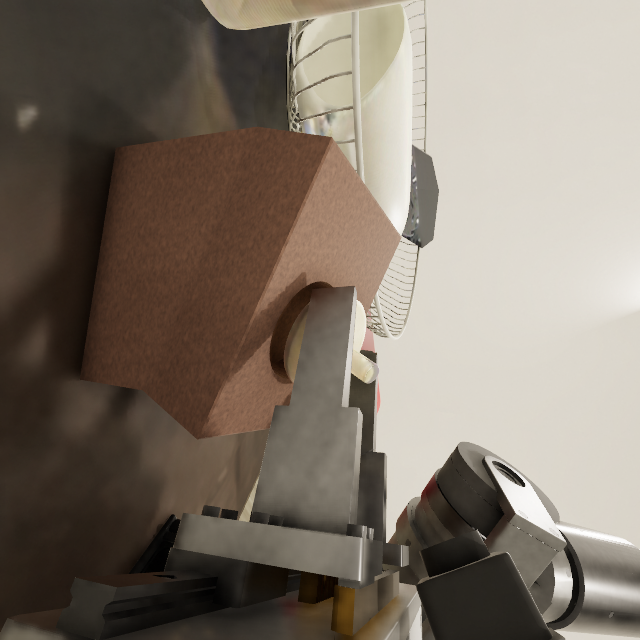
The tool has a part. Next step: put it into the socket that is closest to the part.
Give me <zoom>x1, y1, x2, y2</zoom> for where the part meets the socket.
<zoom>220, 210, 430, 420</zoom>
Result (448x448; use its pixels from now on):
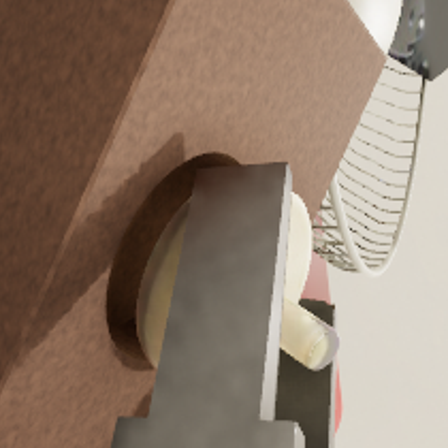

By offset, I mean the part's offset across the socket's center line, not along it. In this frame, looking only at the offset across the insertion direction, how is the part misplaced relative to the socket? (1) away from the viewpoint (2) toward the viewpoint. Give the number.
1

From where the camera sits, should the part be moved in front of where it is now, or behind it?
in front

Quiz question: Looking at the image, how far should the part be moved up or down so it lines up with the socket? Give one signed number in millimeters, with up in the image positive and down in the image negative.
+0.6 mm

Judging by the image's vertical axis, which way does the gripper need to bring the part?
Up

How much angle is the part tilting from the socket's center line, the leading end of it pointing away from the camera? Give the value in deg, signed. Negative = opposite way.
1

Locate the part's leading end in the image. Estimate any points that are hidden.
[205, 272]

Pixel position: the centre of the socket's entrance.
[185, 258]

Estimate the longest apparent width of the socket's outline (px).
225

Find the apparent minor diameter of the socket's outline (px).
116

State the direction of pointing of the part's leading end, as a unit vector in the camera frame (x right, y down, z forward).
[-0.78, -0.35, 0.51]

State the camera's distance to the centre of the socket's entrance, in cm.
14.1 cm

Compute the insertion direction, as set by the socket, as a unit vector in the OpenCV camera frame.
[-0.78, -0.37, 0.50]

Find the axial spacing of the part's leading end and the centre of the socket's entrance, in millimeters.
1.9

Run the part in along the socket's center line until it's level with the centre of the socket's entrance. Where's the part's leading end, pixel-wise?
[198, 268]

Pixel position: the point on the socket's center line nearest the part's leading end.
[193, 262]

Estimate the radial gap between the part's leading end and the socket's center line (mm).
5.8
